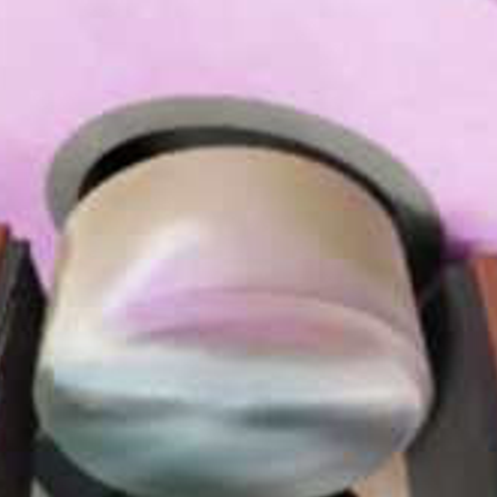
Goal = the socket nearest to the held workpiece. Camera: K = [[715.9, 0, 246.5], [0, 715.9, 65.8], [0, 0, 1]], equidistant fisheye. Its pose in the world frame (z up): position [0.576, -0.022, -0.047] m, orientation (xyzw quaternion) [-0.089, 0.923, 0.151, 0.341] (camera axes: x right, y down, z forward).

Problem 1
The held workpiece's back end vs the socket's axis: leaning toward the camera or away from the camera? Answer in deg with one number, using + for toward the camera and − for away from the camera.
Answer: 12
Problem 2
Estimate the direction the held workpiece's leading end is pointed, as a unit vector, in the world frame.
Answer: [0.68, -0.20, -0.71]
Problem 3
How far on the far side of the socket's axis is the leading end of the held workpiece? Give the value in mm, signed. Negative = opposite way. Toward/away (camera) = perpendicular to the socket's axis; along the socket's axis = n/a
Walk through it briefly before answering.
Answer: Leading end at (229, 289), socket at (240, 245)
Gap along the axis ≈ 9.5 mm
Pushed straight in, it lands at (240, 231)
Its miss has a component of 13.1 px toward the camera
Scale that way ≈ 3.78 px/mm
Offset = 13.1 / 3.78 = 3.5 mm
So: -3.5
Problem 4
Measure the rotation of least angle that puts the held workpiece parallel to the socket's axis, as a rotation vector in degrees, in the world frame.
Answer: [-7, 9, -10]
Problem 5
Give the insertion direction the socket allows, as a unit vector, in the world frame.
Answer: [0.51, -0.39, -0.77]
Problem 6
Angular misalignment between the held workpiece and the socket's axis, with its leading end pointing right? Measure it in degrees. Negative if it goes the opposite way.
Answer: -9
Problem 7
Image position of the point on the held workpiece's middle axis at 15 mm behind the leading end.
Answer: (232, 381)
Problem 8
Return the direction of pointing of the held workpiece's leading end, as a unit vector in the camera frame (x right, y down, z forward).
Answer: [-0.03, -0.52, 0.85]
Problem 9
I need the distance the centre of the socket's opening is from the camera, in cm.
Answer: 10.5 cm
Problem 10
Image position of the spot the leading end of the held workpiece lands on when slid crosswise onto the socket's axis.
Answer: (229, 301)
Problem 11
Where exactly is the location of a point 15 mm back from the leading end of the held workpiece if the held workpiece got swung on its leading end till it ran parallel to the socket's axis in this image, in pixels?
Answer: (210, 391)
